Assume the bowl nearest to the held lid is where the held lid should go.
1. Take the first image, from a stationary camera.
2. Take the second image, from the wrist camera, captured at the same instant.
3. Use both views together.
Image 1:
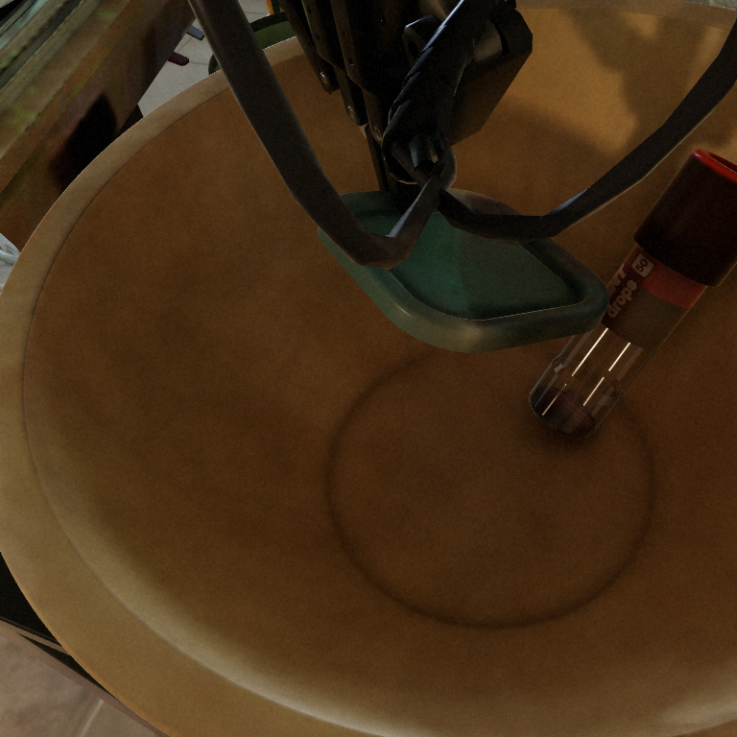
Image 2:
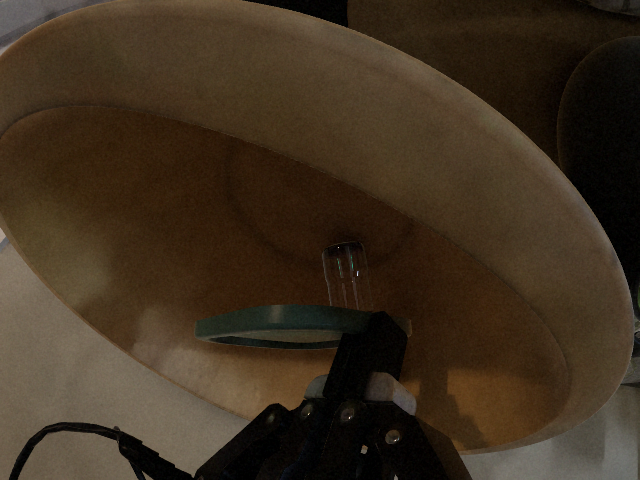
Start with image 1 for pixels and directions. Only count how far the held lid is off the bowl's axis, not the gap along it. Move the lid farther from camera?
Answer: No
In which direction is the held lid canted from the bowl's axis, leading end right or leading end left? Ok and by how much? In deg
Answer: Left, 21°
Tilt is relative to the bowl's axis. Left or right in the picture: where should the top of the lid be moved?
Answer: Left
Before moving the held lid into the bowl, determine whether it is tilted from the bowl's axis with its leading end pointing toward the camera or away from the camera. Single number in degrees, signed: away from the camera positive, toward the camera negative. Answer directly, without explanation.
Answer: -14
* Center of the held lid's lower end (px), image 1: x=459, y=267
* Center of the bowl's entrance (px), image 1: x=483, y=357
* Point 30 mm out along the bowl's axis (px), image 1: x=481, y=301
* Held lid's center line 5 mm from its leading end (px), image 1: x=463, y=255
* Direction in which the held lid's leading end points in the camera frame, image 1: [-0.23, 0.76, 0.60]
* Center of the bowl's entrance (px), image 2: x=274, y=292
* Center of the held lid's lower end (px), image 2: x=301, y=327
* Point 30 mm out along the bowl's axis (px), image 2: x=254, y=337
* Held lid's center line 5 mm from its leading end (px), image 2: x=301, y=337
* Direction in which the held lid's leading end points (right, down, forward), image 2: [-0.02, -0.91, 0.41]
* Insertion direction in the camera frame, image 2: [0.28, -0.71, 0.64]
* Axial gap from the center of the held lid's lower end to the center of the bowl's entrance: 21.5 mm
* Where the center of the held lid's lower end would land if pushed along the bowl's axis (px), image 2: x=314, y=292
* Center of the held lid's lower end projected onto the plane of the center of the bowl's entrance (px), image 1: x=462, y=306
